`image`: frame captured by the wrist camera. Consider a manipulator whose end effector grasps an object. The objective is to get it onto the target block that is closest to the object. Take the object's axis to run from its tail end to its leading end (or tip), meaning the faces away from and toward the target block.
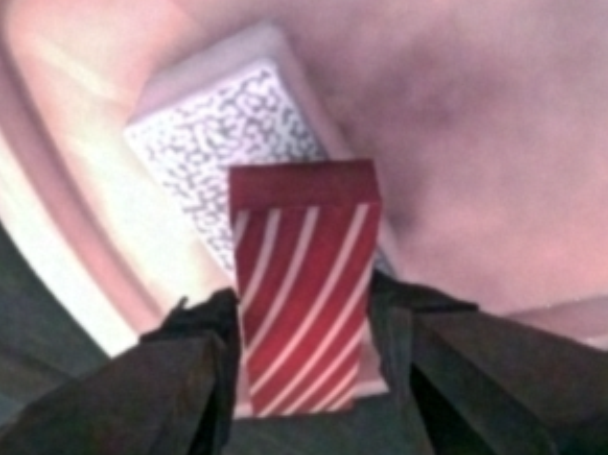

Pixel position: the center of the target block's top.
(275, 227)
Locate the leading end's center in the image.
(299, 287)
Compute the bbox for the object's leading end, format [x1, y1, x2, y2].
[228, 153, 372, 375]
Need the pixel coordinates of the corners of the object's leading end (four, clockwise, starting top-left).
(228, 160), (372, 153), (346, 369), (251, 375)
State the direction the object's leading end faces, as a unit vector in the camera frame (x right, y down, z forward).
[-0.06, -0.81, 0.59]
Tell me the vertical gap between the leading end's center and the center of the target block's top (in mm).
15.1 mm
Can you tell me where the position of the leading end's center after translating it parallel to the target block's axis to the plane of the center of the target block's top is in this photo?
(301, 243)
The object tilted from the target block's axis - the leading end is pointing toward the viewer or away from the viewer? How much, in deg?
toward, 12°
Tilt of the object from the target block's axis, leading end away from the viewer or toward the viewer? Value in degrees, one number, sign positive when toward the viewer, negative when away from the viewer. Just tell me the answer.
12
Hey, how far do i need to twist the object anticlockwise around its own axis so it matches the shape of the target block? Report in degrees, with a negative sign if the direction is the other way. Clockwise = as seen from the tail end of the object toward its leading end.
27
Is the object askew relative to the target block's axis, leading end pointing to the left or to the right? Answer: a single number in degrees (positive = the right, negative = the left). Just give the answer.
-6
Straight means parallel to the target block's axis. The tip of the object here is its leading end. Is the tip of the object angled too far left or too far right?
Too far left
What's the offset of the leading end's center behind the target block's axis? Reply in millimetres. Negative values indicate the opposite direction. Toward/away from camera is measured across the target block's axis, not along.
4.2
